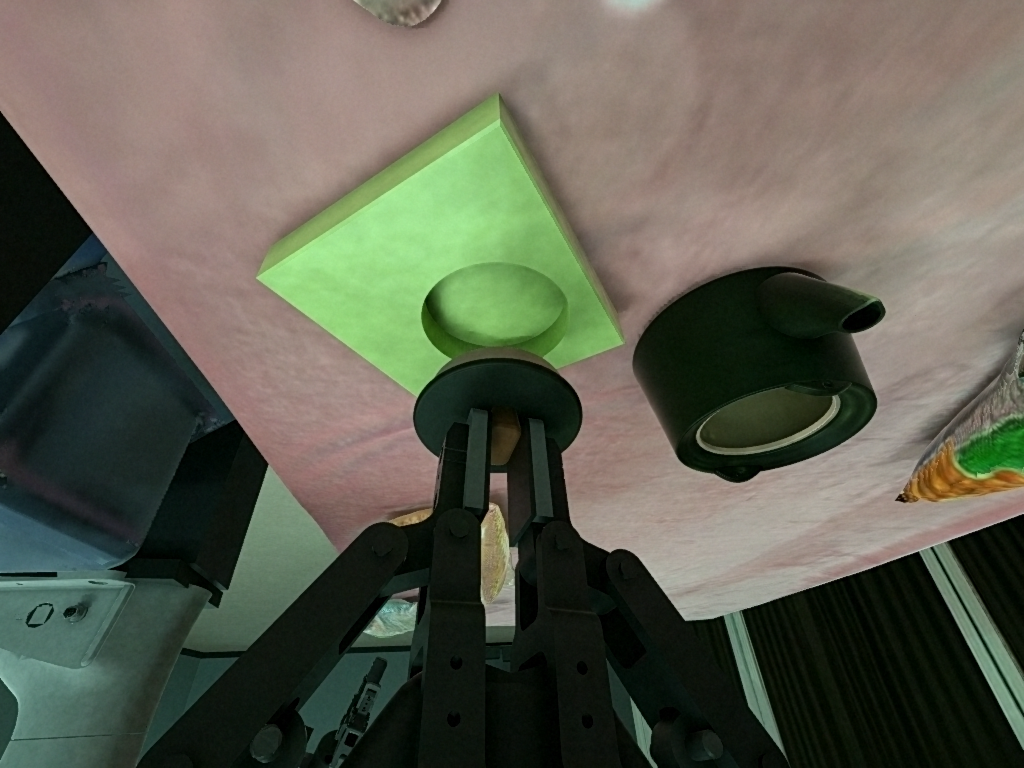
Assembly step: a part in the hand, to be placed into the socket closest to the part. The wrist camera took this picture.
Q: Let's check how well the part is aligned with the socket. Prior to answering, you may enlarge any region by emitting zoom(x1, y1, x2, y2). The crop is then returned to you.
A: zoom(360, 180, 680, 500)
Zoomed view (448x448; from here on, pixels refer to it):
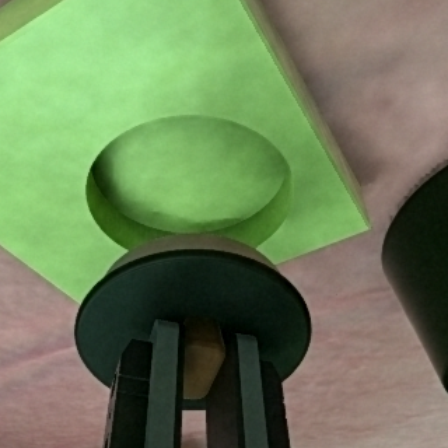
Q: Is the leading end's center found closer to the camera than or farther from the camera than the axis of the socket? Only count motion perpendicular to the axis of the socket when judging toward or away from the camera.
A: farther
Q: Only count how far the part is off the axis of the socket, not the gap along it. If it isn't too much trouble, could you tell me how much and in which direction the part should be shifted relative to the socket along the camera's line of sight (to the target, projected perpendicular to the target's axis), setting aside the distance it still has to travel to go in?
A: 4.9 mm toward the camera
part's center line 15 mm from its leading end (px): [194, 347]
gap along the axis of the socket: 35.1 mm
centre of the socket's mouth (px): [190, 199]
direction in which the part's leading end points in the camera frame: [-0.03, -0.70, 0.72]
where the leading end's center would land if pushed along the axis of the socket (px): [191, 211]
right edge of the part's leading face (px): [287, 303]
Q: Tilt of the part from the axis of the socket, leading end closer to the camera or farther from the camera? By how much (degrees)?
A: 9° farther
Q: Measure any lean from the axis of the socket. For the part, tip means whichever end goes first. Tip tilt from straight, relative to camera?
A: 9° away from the camera.
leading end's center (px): [193, 305]
